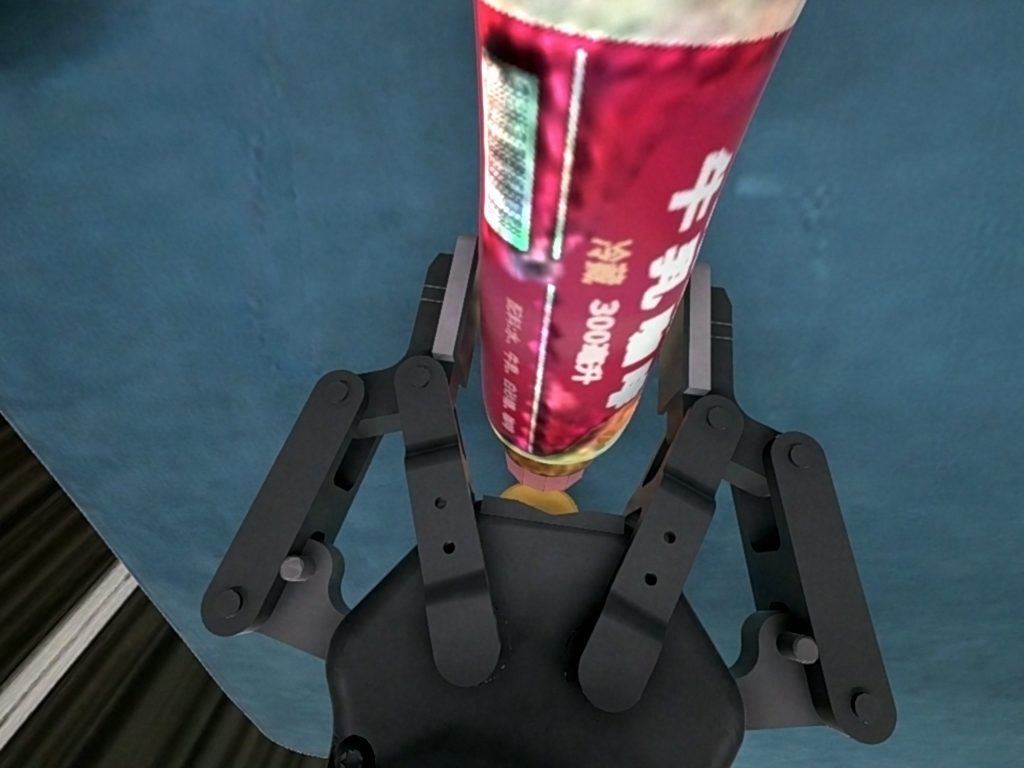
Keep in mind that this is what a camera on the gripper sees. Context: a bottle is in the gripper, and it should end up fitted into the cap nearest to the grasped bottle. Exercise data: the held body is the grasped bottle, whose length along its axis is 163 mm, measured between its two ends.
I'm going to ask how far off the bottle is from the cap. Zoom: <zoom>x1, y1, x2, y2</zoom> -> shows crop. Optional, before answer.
<zoom>260, 60, 810, 610</zoom>
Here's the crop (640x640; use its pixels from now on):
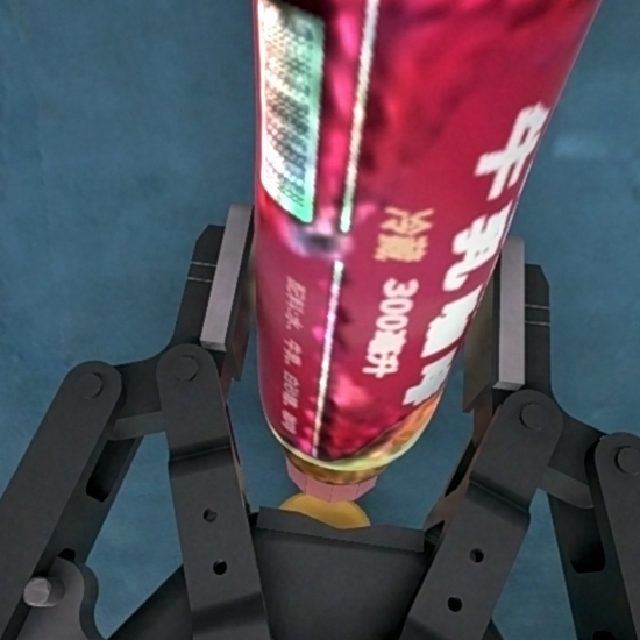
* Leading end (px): (332, 460)
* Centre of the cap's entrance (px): (322, 526)
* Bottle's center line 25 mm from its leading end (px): (340, 417)
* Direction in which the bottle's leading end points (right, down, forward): [-0.05, 0.64, 0.77]
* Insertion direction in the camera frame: [-0.07, 0.82, 0.57]
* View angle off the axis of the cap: 41°
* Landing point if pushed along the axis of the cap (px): (322, 533)
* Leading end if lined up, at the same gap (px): (332, 453)
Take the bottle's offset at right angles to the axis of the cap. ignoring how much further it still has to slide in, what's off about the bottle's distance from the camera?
it's too close
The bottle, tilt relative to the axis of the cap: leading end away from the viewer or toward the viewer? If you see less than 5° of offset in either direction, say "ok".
Away
